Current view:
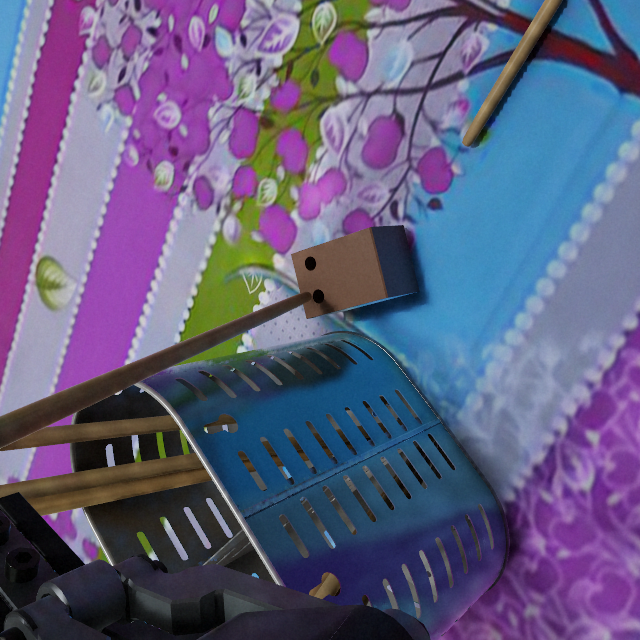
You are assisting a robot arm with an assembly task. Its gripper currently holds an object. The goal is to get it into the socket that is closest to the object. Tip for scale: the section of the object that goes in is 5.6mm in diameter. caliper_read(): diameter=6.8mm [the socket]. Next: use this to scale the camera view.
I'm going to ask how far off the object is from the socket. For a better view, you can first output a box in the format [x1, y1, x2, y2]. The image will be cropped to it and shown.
[250, 230, 350, 330]
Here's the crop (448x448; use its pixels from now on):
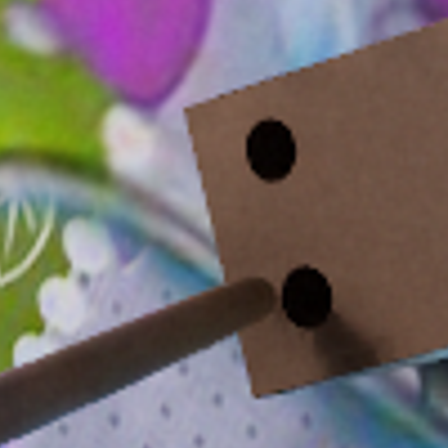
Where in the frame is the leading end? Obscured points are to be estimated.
(262, 294)
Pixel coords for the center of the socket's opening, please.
(306, 297)
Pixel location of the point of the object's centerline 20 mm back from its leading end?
(177, 332)
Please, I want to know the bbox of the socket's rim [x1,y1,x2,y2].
[281, 265, 332, 329]
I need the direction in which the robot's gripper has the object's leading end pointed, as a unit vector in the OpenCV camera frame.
[0.41, -0.22, 0.89]
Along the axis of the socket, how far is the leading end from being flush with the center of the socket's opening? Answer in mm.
3.7 mm
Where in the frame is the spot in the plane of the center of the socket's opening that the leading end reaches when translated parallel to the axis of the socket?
(284, 290)
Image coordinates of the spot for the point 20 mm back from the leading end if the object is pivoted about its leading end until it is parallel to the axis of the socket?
(140, 315)
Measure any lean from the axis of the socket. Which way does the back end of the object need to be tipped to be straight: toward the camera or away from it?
The back end needs to be tipped away from the camera.
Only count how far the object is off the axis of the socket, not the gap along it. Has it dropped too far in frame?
No
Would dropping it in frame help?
Yes
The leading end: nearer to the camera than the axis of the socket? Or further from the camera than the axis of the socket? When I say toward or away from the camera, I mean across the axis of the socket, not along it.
Further
